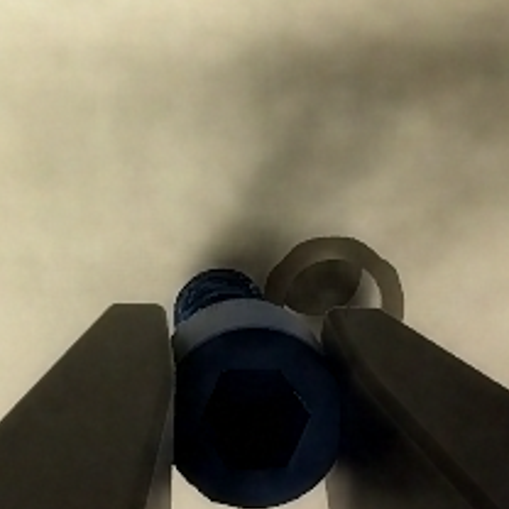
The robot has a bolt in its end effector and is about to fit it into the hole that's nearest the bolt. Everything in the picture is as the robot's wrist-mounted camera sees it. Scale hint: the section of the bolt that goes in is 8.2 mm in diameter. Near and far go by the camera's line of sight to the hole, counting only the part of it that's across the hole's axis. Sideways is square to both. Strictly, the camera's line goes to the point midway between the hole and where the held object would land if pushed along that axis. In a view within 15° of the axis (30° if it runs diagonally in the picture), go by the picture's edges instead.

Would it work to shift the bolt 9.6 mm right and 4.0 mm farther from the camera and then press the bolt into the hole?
Not yet. Tilt the bolt's rear end 5 deg farther from the camera, pivoting on its leading end. Then make that move, and slide it straight in.
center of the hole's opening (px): [333, 307]
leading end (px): [219, 313]
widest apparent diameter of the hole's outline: 99 px
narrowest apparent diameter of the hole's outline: 94 px
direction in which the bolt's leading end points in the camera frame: [0.01, -0.02, 1.00]
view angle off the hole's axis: 22 deg
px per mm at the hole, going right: 11.2
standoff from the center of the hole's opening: 2.3 mm
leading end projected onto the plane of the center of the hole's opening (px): [217, 304]
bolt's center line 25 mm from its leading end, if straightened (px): [253, 437]
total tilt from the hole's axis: 6 deg
